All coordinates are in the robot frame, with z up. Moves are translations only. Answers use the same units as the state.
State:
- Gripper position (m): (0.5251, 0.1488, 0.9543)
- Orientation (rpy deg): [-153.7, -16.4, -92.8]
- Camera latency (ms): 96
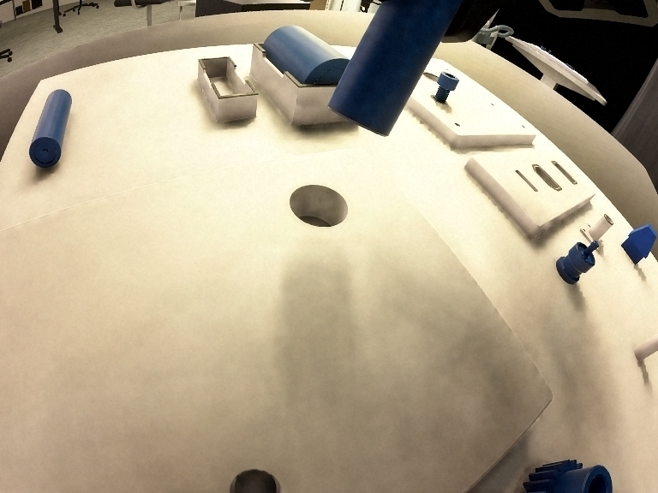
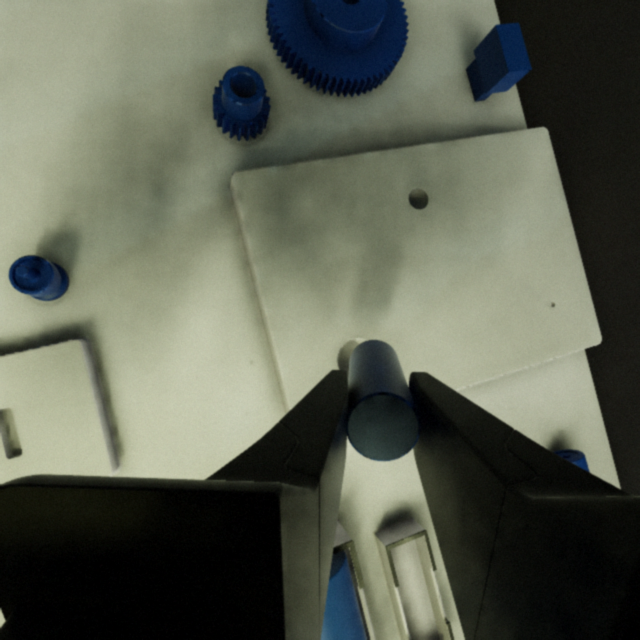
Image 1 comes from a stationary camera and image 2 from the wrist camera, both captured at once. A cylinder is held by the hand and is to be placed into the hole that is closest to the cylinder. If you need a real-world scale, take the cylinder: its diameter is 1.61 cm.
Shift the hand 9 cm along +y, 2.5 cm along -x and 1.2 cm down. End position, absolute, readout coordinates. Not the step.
(0.5001, 0.2388, 0.9423)

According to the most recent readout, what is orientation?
[-153.7, -16.4, -92.8]

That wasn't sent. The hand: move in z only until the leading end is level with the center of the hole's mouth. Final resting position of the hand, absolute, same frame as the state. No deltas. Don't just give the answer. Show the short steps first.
Now at (0.5251, 0.1488, 0.9543)
Move by (0.0000, 0.0000, -0.0270)
x: 0.5251 + 0.0000 = 0.5251
y: 0.1488 + 0.0000 = 0.1488
z: 0.9543 - 0.0270 = 0.9273
So: (0.5251, 0.1488, 0.9273)
